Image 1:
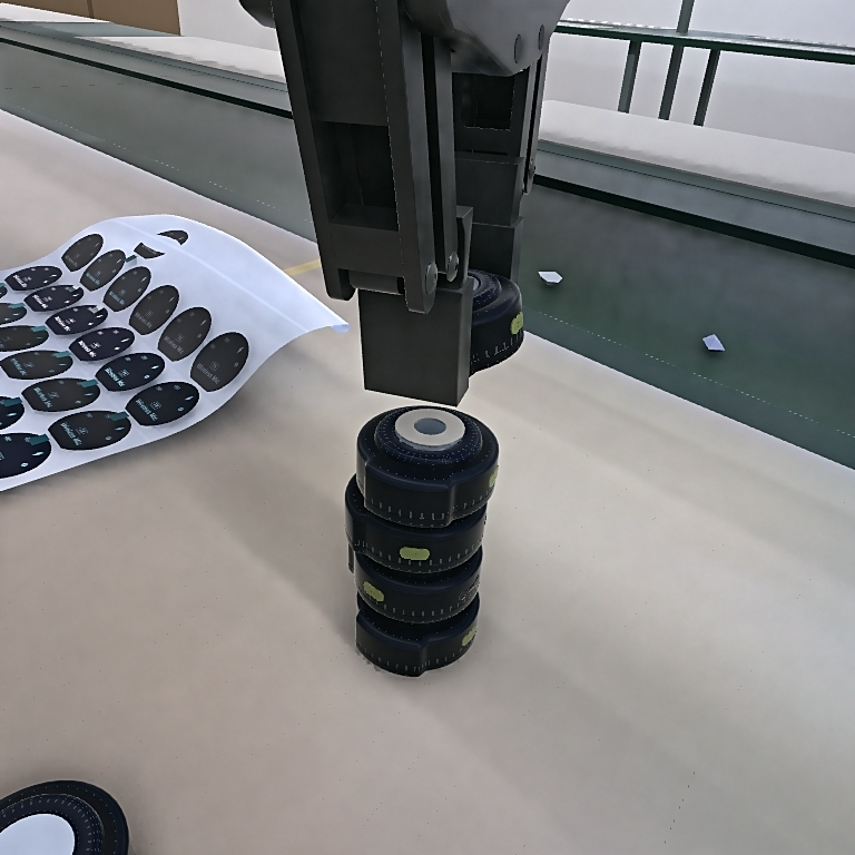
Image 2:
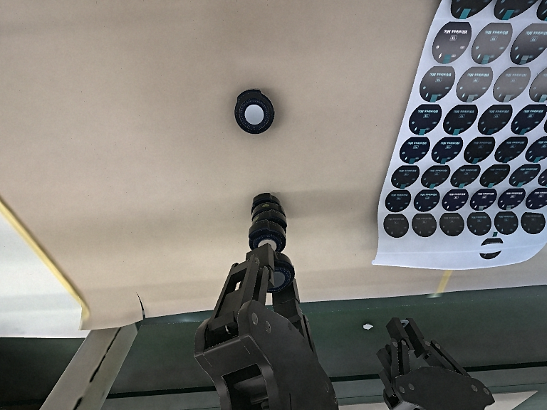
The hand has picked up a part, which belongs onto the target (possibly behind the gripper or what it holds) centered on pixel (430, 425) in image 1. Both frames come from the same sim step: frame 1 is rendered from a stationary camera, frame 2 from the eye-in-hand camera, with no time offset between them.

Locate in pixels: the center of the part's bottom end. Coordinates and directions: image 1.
(449, 346)
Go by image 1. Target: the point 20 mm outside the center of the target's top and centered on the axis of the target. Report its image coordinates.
(436, 334)
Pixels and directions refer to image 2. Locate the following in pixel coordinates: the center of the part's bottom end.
(271, 267)
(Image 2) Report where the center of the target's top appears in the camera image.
(267, 246)
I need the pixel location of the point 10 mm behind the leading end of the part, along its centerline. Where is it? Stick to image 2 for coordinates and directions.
(273, 276)
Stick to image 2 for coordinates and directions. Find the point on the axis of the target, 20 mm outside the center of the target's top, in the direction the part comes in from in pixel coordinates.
(267, 266)
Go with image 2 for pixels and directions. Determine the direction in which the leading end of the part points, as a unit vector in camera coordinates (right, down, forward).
[-0.17, -0.41, 0.90]
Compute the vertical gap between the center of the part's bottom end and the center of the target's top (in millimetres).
15 mm
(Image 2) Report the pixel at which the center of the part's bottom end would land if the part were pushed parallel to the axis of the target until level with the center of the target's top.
(270, 252)
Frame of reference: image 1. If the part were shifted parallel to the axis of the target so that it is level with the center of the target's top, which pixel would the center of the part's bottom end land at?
(443, 410)
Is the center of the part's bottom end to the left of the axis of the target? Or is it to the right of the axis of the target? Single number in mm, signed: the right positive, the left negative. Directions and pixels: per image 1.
+3
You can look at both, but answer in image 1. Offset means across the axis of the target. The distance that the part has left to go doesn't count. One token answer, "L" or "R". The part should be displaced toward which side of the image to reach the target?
L
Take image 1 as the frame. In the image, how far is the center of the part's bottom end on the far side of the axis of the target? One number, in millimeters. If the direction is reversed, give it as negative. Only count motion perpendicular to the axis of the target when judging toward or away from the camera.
+6
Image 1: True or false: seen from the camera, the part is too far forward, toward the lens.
False
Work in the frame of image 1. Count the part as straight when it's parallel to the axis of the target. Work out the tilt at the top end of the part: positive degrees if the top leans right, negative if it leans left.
-11°
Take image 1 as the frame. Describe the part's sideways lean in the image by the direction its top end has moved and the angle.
Left, 11°
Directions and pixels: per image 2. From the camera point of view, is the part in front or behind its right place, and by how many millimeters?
Behind, 6 mm
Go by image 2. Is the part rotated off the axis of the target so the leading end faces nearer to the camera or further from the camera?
Further
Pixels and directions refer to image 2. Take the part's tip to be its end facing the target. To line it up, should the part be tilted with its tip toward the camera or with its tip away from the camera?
Tilt it 8° with its tip toward the camera.
